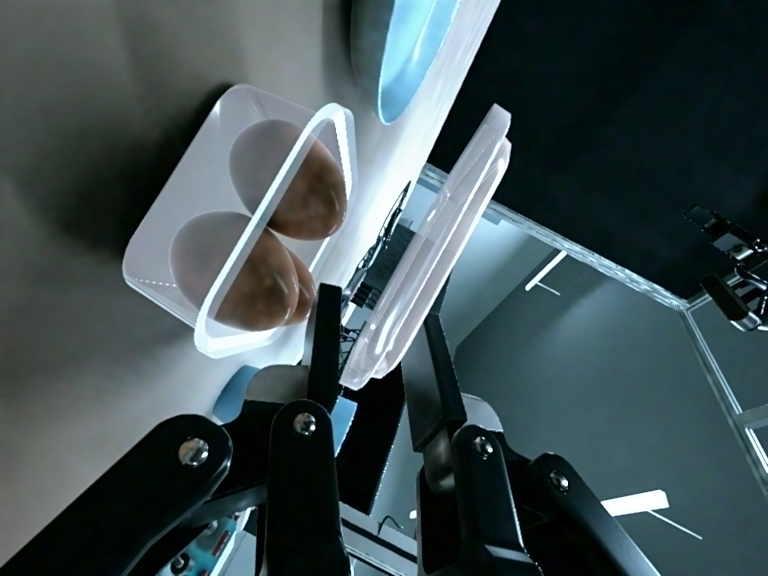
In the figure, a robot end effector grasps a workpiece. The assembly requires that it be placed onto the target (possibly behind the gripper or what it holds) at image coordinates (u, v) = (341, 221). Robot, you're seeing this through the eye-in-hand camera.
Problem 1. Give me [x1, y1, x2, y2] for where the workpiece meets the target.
[200, 20, 600, 420]
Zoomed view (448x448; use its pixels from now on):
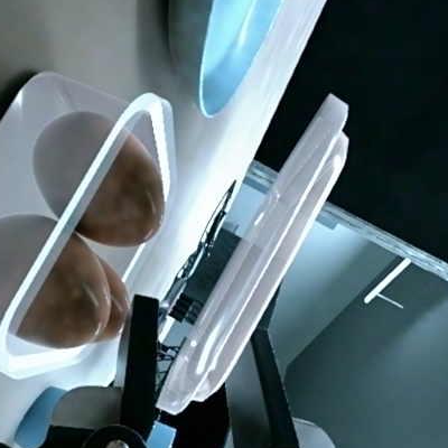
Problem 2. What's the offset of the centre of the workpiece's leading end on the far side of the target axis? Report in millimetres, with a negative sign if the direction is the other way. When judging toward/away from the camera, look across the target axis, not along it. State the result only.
+2.0
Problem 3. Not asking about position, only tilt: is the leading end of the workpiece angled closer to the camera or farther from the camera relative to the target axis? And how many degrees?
1° closer
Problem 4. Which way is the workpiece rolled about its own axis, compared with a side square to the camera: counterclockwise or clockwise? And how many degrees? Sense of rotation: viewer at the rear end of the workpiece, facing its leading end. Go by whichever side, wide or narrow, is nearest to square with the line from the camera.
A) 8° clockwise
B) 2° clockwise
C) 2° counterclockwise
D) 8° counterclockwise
A
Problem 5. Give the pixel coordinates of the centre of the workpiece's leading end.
[230, 264]
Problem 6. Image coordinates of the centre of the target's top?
[158, 225]
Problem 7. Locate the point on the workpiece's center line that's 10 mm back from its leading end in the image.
[253, 276]
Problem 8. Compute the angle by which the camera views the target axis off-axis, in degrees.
78
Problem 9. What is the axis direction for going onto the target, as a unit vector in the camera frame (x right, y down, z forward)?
[-0.89, -0.46, 0.00]
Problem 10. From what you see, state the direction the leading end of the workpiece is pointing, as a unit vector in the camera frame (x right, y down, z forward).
[-0.87, -0.48, -0.02]
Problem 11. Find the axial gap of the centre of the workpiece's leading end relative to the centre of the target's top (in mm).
30.1
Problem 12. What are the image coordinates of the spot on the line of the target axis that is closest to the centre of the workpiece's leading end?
[230, 263]
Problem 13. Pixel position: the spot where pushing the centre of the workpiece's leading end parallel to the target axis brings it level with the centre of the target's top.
[159, 226]
